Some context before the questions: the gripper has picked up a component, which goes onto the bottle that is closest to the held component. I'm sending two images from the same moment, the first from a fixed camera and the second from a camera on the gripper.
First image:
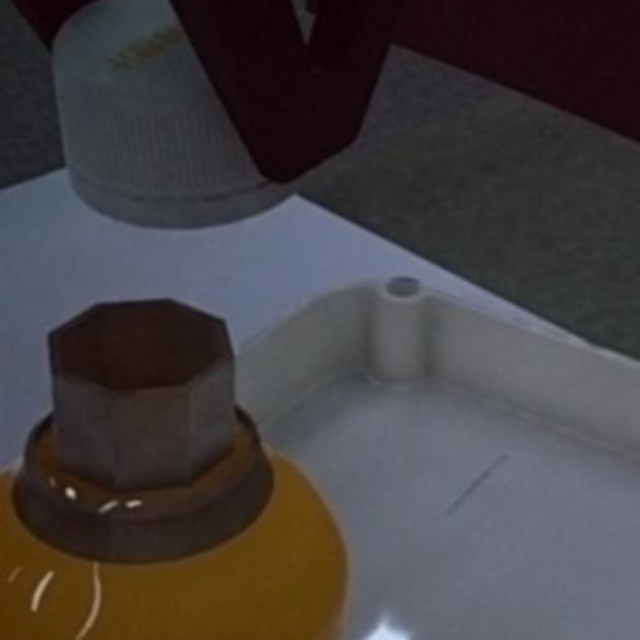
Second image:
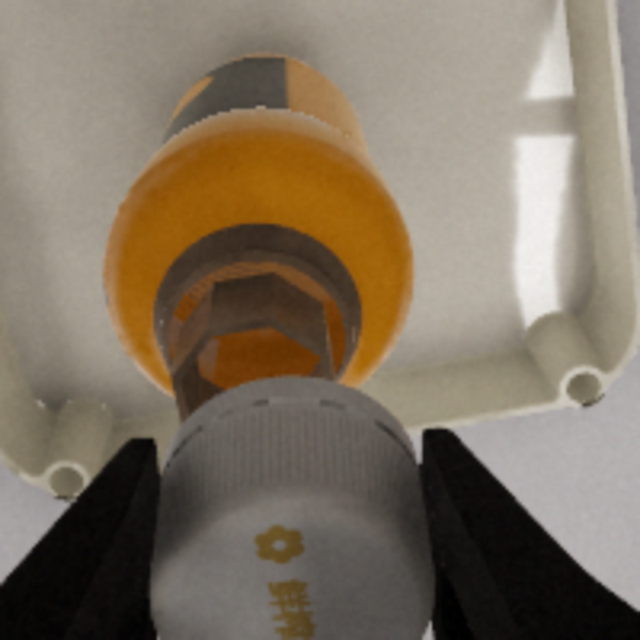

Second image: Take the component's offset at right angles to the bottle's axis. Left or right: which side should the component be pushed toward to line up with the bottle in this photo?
left
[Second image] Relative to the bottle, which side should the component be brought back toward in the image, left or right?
Left
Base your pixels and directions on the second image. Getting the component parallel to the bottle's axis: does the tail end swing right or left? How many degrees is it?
0°
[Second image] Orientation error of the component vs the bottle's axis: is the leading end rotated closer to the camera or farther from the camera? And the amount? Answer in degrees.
7° closer
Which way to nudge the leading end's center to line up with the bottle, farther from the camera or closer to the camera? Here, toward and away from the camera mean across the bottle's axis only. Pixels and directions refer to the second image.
Farther
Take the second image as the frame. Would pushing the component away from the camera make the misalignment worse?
No
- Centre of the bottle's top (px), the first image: [141, 345]
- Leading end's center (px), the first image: [194, 164]
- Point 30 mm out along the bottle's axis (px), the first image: [134, 150]
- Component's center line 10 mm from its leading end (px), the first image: [185, 96]
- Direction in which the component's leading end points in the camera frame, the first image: [-0.06, 0.80, 0.59]
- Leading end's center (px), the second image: [290, 478]
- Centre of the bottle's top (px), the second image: [255, 393]
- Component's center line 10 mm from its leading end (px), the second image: [291, 543]
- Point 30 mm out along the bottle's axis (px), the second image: [250, 528]
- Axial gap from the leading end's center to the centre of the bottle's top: 28.1 mm
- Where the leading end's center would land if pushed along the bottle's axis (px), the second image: [288, 361]
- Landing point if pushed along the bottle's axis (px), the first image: [196, 344]
